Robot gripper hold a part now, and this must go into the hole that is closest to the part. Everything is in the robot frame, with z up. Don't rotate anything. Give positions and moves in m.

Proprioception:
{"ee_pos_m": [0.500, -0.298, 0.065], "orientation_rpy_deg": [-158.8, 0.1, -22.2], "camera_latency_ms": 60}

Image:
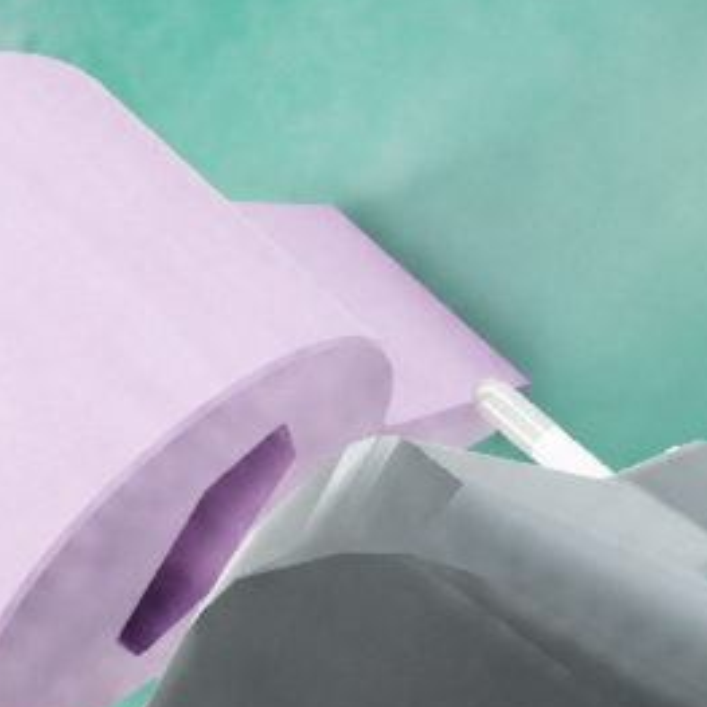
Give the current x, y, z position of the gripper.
[0.500, -0.298, 0.065]

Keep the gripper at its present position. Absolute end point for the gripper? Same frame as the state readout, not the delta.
[0.500, -0.298, 0.065]
